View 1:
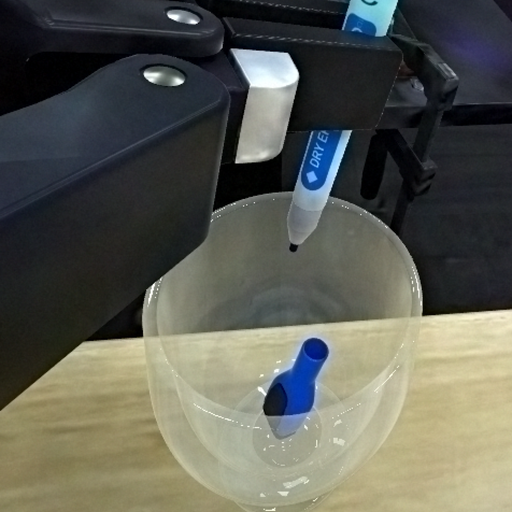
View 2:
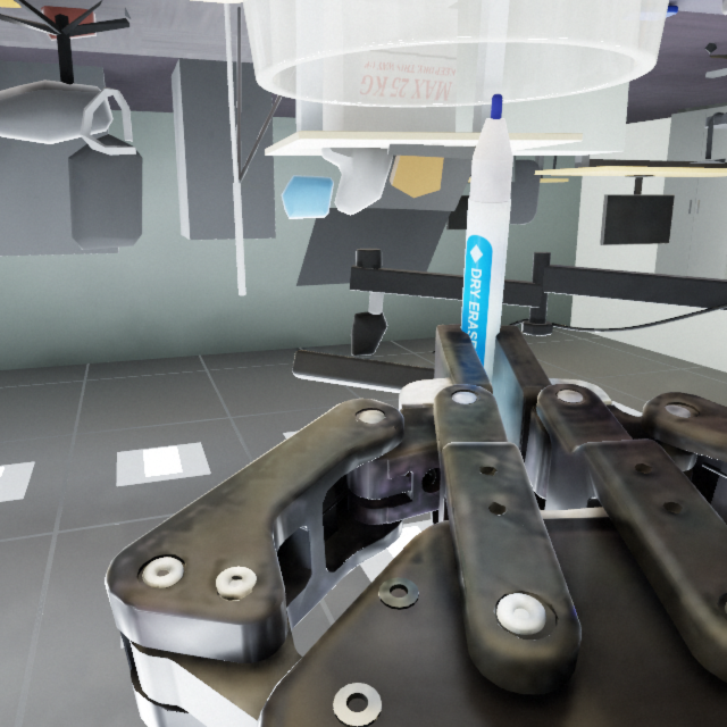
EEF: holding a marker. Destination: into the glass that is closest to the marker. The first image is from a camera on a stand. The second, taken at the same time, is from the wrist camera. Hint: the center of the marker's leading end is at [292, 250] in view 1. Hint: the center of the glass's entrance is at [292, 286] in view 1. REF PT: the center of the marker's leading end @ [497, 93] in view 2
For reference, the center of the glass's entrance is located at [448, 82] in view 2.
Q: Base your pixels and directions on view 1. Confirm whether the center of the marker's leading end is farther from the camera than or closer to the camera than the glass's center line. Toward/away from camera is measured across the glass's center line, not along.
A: Farther
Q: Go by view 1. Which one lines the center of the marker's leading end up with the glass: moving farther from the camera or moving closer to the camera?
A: Closer
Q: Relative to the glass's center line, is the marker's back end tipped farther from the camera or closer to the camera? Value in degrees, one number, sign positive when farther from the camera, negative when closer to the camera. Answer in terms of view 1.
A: 4
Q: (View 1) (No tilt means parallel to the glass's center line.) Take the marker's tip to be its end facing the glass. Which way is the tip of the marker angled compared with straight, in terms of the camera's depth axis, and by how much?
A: Toward the camera, 4°
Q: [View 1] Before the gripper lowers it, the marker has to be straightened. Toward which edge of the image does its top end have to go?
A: Left
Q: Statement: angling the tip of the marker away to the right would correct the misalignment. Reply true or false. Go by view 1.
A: true
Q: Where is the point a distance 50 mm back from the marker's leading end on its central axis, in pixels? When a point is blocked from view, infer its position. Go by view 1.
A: [335, 119]
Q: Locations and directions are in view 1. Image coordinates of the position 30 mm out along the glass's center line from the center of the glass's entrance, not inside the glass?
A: [295, 219]
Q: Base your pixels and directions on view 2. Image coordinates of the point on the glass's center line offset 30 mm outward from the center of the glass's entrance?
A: [446, 231]
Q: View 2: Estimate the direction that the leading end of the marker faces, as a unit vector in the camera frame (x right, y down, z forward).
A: [-0.01, -0.90, -0.44]
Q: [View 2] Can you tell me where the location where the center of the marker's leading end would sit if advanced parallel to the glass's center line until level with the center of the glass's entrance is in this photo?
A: [497, 84]
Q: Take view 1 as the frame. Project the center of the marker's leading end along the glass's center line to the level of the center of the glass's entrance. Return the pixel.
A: [292, 254]
